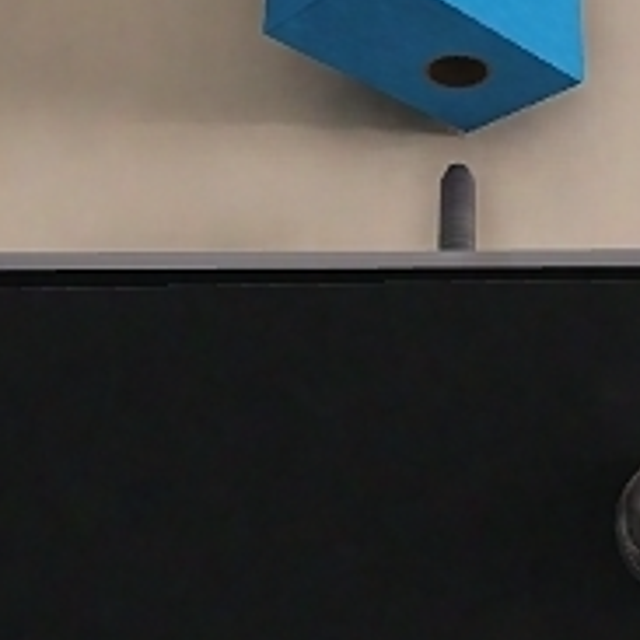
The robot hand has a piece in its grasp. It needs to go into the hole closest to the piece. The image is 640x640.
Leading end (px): [457, 169]
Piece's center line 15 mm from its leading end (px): [457, 224]
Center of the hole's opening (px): [457, 72]
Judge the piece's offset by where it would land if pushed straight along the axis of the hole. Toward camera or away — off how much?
2.8 mm away from the camera.
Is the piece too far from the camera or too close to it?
Too far from the camera, by 2.8 mm.
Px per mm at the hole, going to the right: 4.4
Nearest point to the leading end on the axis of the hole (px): [456, 163]
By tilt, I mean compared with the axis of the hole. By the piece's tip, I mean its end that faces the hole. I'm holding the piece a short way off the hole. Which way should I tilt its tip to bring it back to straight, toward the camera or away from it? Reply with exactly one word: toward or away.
toward
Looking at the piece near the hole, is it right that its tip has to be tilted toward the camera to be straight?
Yes
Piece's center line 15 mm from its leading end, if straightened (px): [457, 232]
